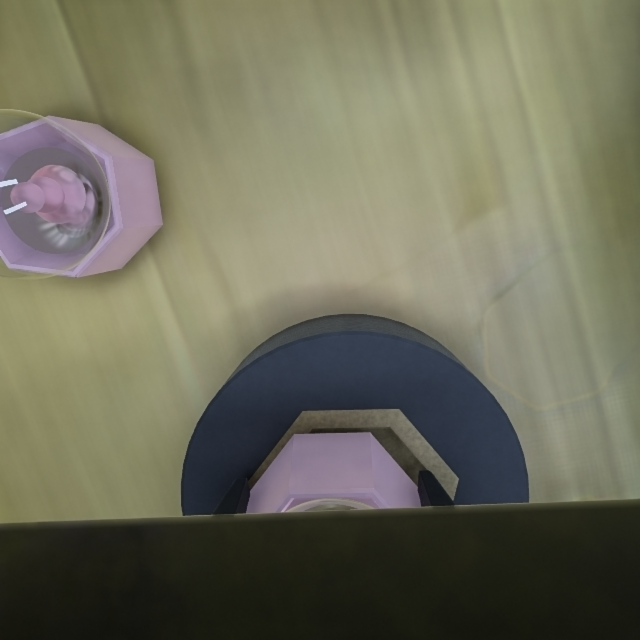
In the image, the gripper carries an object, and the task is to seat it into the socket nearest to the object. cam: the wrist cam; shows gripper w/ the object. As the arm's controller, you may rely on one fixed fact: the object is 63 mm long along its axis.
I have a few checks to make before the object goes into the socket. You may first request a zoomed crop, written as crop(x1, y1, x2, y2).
crop(160, 260, 540, 640)
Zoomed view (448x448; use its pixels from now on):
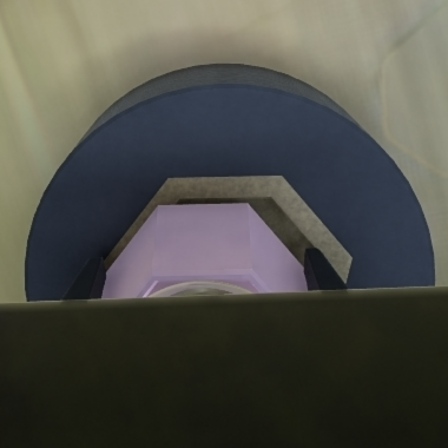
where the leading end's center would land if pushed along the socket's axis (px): (205, 287)
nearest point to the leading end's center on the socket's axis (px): (227, 288)
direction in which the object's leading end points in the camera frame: [0.02, -0.14, 0.99]
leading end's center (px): (205, 289)
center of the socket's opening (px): (227, 286)
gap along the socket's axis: 1 mm
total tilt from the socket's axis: 1°
